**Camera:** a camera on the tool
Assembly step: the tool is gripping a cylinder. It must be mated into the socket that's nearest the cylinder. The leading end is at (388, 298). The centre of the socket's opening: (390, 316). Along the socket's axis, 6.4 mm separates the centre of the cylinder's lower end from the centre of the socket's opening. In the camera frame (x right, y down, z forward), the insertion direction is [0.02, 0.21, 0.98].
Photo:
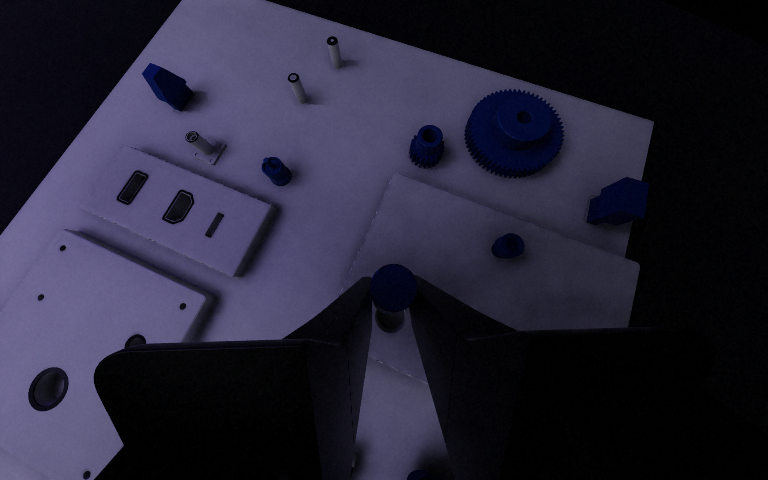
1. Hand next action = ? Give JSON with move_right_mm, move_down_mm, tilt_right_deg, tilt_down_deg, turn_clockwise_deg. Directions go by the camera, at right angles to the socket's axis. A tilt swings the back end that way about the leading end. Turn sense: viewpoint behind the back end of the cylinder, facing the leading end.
{"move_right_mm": 1.3, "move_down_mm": 9.9, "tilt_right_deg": -3, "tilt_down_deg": 6, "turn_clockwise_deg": 0}

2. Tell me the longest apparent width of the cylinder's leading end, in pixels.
31 px

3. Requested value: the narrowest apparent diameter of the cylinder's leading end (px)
30 px

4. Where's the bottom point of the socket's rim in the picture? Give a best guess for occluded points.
(390, 333)

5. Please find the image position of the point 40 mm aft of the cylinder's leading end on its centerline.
(392, 290)

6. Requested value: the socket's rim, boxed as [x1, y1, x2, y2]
[375, 301, 406, 332]

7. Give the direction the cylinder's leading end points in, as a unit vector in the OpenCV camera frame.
[-0.02, 0.31, 0.95]

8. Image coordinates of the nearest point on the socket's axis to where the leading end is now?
(390, 317)

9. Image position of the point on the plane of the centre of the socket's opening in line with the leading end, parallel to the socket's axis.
(388, 298)
